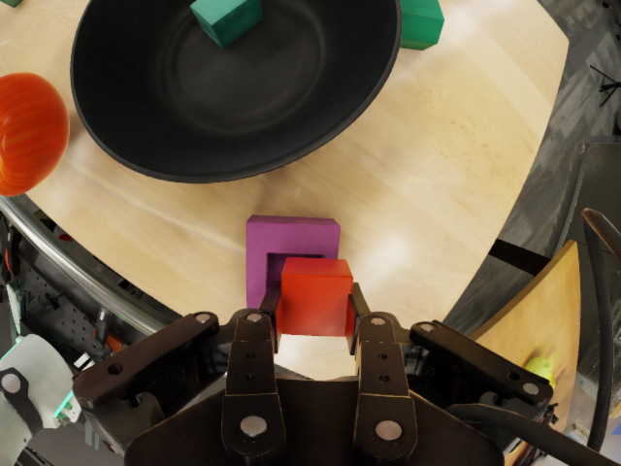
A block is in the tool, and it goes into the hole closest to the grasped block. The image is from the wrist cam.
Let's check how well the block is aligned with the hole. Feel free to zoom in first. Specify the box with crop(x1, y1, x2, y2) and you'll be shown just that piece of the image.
crop(260, 140, 450, 330)
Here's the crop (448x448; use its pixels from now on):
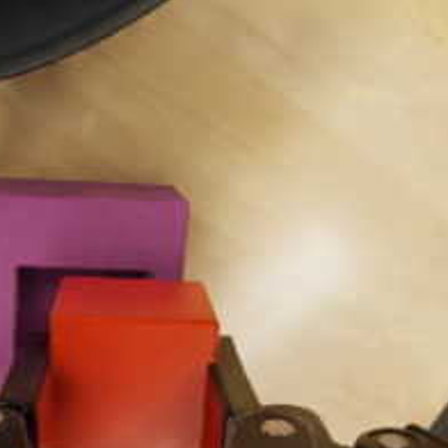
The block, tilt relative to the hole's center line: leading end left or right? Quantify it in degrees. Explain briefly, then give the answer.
Leading end at [130, 343]
20 mm back along its center line: [131, 380]
If it were straight, that would be at [139, 380]
The difference has a component of 8.0 px left
At about 4.79 px/mm, that's 8.0 / 4.79 = 1.7 mm
Its back end leans asin(1.7 / 20) = 5° that way, so its leading end points right
Final answer: 5 degrees right
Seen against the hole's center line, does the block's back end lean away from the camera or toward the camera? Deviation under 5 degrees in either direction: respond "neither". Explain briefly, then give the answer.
If it were straight, the block would be seen about 24° from end-on
It's seen about 23° from end-on
Its back end leans 24 - 23 = 1° toward the camera, so its leading end points away from the camera
Final answer: neither
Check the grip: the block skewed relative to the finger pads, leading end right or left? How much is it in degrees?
0 degrees
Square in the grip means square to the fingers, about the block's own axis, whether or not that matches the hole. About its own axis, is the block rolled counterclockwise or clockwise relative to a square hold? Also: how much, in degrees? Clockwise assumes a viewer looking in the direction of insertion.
0 degrees
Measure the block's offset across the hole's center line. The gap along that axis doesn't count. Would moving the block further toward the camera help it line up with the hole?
Yes
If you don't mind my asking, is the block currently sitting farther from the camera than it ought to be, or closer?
farther
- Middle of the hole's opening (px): [82, 333]
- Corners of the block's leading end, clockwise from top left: [62, 274], [204, 280], [192, 406], [60, 400]
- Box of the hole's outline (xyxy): [13, 265, 155, 395]
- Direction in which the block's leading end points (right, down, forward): [0.01, -0.21, 0.98]
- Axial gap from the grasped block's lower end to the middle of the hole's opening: 6.9 mm
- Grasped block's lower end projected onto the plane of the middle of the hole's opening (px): [127, 332]
